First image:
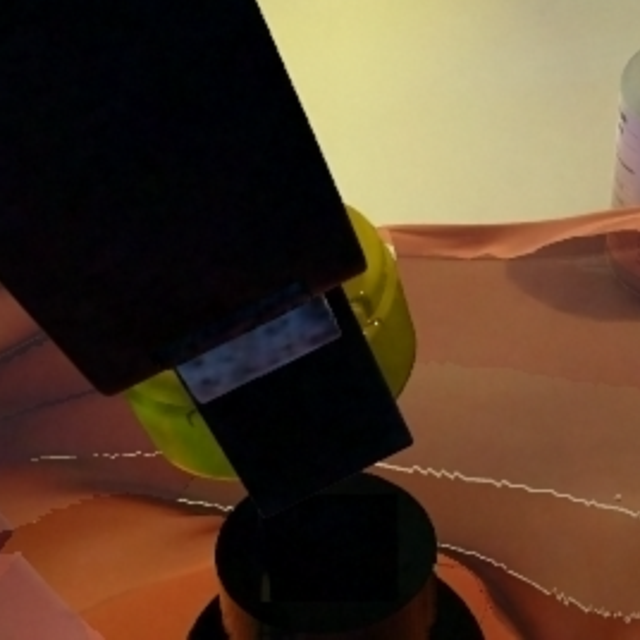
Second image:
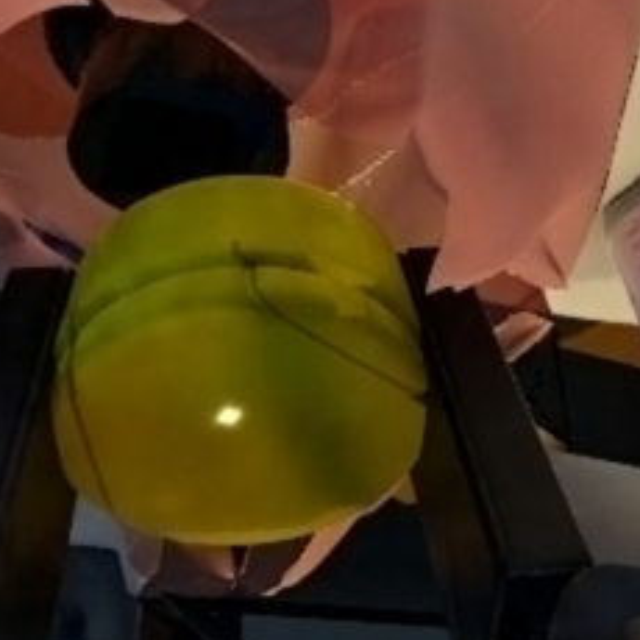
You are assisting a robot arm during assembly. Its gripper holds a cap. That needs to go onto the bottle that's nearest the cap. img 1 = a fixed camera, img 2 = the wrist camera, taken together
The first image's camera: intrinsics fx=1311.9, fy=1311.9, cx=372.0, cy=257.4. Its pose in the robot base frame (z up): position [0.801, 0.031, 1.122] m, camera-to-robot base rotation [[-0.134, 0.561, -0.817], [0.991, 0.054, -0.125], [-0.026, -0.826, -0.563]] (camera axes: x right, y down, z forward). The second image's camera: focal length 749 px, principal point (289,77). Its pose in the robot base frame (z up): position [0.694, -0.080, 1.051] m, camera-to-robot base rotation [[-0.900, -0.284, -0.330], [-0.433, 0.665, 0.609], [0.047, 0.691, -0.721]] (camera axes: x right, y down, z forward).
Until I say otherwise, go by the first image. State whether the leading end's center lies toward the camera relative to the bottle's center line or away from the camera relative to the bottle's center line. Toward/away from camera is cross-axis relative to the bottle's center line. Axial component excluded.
Away

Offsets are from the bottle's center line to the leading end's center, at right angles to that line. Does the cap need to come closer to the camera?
Yes.

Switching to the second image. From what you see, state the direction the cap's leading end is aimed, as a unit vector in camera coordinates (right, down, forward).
[-0.06, -0.49, 0.87]

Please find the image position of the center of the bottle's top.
(179,157)

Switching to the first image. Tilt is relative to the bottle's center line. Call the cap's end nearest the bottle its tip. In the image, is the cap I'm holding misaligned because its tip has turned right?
Yes

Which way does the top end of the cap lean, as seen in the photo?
Left

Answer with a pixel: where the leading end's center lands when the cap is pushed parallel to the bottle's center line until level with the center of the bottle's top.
(290,507)

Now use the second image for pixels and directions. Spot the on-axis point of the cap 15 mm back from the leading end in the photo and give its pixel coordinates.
(242,420)

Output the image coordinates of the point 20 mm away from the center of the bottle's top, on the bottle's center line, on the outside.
(170,277)

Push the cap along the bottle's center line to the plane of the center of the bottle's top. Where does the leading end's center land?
(241,142)

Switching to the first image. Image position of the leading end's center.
(279,371)

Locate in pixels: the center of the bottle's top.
(326,545)

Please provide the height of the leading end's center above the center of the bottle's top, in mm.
26.5 mm

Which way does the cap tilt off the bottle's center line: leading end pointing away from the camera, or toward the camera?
Away

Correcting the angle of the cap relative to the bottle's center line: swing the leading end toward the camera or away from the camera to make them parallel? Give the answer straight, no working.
Toward

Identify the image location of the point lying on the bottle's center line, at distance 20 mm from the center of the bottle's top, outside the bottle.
(319,443)

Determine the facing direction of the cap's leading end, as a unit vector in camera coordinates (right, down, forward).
[0.27, 0.76, 0.59]

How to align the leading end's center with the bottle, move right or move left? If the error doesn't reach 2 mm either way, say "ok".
Right

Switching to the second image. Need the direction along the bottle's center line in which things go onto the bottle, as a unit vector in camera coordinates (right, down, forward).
[-0.05, -0.69, 0.72]

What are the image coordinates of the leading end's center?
(241,309)

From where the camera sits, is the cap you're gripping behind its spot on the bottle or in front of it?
In front

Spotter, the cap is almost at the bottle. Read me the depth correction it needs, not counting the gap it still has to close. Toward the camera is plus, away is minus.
-3.7 mm

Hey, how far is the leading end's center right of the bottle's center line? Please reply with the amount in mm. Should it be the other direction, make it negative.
8.9

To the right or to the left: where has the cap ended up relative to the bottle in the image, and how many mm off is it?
To the right, 8.9 mm
